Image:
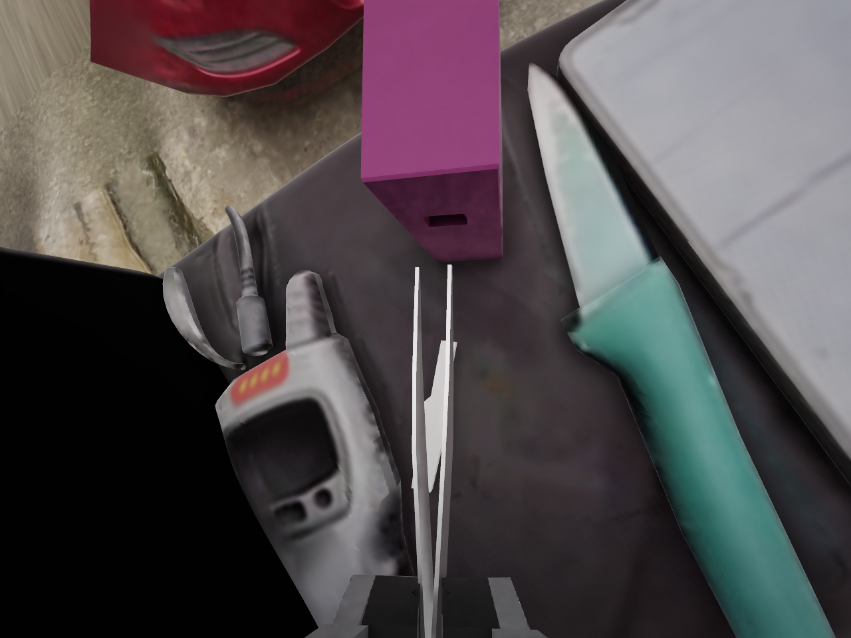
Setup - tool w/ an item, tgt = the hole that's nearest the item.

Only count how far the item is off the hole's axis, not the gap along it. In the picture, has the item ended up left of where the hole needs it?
Yes
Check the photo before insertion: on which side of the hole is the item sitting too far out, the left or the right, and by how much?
The left, 2.8 mm
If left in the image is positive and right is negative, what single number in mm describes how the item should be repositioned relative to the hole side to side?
-2.8 mm
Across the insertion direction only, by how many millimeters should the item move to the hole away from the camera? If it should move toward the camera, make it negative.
-1.9 mm
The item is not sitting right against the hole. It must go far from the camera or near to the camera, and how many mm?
Near to the camera, by 1.9 mm.
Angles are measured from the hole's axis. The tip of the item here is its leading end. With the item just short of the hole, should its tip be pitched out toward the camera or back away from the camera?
Out toward the camera
